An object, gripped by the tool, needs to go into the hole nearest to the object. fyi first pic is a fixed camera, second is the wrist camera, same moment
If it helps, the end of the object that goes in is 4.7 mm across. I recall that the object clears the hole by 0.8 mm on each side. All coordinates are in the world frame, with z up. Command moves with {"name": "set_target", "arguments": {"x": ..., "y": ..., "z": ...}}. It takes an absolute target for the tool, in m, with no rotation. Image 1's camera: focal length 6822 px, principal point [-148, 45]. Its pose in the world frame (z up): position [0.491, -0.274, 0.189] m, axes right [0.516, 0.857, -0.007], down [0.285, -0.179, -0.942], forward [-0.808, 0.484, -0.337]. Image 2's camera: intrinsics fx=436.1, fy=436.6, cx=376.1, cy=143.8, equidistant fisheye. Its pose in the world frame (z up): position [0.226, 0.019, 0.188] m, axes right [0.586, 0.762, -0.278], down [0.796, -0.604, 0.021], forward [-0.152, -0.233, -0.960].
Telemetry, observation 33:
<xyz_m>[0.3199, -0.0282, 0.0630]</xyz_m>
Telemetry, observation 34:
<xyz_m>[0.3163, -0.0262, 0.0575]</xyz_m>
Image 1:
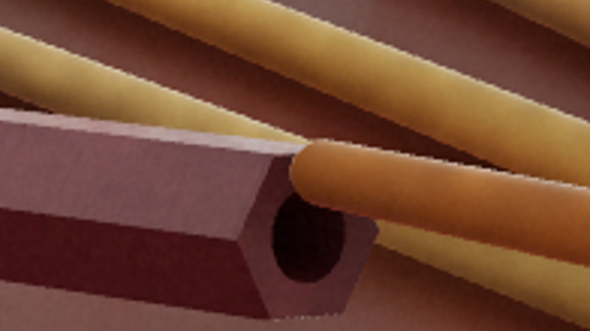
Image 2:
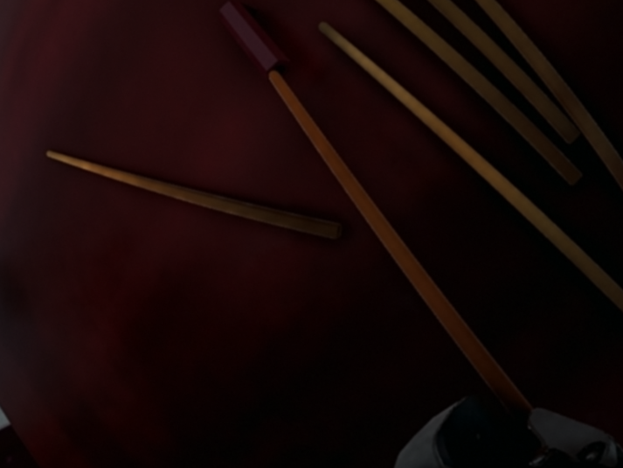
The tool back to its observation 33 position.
{"name": "set_target", "arguments": {"x": 0.3199, "y": -0.0282, "z": 0.0630}}
